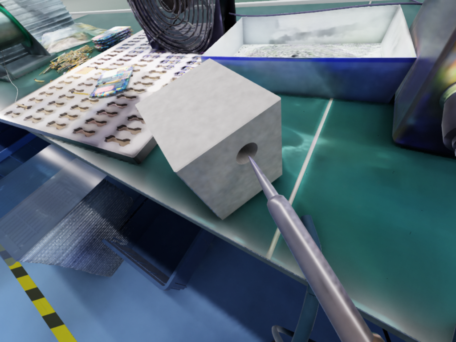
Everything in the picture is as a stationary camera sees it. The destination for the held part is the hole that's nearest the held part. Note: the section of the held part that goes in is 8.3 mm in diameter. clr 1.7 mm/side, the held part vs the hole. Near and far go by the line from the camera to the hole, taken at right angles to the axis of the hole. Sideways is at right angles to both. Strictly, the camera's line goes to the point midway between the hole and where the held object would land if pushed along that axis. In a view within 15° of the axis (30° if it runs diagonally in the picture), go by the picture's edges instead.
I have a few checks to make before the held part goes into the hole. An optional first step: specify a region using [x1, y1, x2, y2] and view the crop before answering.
[200, 120, 300, 220]
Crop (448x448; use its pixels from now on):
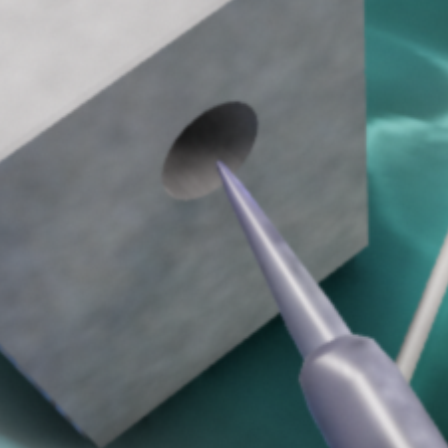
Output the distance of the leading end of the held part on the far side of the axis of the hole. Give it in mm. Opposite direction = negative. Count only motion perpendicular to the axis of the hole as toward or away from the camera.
0.1
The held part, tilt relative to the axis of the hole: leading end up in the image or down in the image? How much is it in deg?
13.7 deg up
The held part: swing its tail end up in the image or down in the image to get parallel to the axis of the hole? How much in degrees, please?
13.7 deg up
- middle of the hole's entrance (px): [210, 152]
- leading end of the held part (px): [218, 162]
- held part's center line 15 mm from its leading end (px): [294, 290]
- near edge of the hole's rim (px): [185, 128]
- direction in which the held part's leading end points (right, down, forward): [-0.40, -0.80, 0.44]
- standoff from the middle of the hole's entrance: 1.3 mm
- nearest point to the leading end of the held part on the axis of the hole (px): [219, 160]
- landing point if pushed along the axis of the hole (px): [210, 154]
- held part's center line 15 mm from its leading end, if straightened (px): [322, 261]
